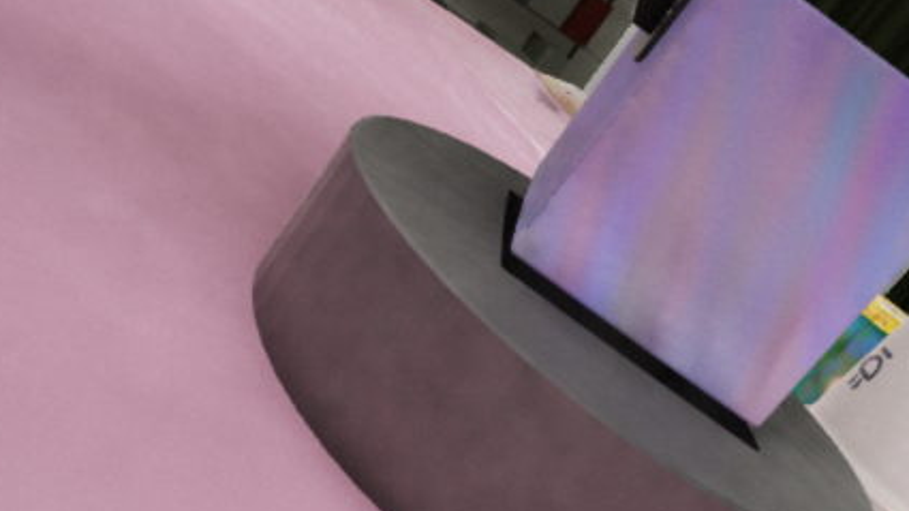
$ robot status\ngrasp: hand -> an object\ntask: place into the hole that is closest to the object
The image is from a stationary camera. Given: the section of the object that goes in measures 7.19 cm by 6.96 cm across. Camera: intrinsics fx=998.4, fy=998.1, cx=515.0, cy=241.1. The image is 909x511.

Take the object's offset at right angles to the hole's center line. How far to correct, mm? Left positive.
-0.8 mm

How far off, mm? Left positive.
0.8 mm

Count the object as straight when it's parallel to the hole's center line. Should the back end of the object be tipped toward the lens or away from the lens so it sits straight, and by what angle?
Away from the lens, 5°

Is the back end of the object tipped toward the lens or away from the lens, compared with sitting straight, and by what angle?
Toward the lens, 5°

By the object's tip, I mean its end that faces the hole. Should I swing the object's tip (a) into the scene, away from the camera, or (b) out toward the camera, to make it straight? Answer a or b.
b
